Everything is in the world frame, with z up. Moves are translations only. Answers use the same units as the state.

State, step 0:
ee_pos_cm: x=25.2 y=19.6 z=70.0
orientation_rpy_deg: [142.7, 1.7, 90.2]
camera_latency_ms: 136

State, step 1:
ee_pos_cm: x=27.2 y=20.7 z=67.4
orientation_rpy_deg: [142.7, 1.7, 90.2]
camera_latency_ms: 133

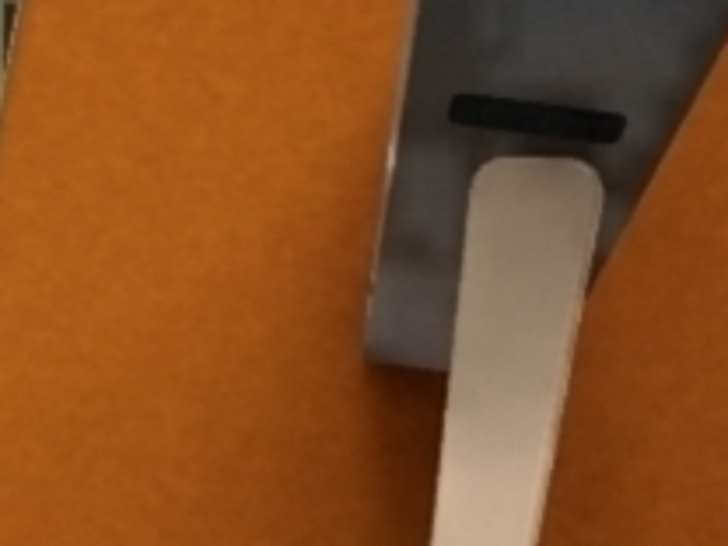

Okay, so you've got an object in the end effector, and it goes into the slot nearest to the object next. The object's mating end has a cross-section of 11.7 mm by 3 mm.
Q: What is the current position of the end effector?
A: x=27.2 y=20.7 z=67.4
